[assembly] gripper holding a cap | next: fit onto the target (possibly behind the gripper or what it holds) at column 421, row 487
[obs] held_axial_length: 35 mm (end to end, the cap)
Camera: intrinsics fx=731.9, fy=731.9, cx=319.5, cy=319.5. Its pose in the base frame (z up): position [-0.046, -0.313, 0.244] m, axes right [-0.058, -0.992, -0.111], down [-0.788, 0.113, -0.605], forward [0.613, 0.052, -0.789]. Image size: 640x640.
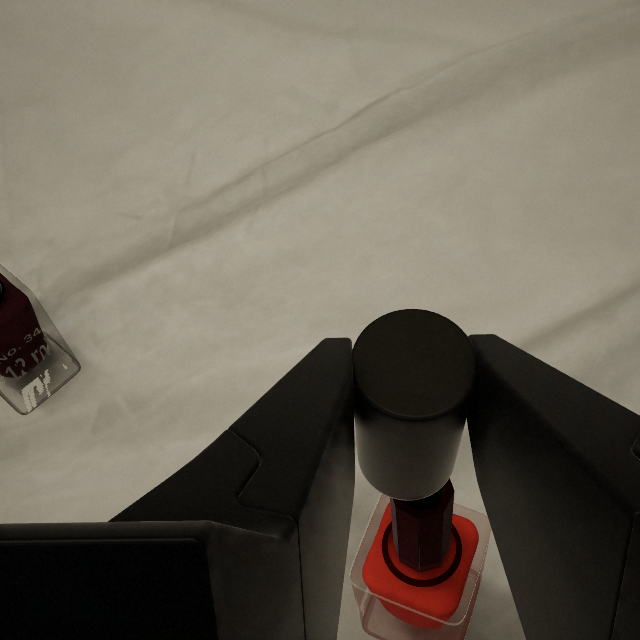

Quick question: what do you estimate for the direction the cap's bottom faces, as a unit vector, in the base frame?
[0.12, 0.03, -0.99]

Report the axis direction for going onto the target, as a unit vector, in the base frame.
[0.00, 0.00, -1.00]

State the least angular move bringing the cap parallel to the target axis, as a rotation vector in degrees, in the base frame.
[-2, 7, 0]

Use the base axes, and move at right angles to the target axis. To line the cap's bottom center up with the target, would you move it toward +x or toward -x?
+x

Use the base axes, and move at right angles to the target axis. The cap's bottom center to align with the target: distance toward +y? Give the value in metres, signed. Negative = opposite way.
-0.0029

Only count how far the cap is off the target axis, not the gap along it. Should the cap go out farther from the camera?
Yes

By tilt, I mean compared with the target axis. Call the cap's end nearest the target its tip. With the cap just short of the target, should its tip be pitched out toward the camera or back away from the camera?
Out toward the camera

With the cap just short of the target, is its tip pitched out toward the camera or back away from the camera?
Back away from the camera

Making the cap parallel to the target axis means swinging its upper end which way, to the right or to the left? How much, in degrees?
left, 3°

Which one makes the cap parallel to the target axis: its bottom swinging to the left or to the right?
right
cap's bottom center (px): [406, 453]
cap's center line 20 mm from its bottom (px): [409, 406]
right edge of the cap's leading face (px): [455, 453]
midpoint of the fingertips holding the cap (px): [398, 370]
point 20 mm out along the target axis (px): [421, 439]
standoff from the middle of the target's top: 0.0197 m
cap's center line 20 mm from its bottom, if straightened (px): [403, 392]
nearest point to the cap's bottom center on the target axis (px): [421, 439]
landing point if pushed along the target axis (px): [407, 499]
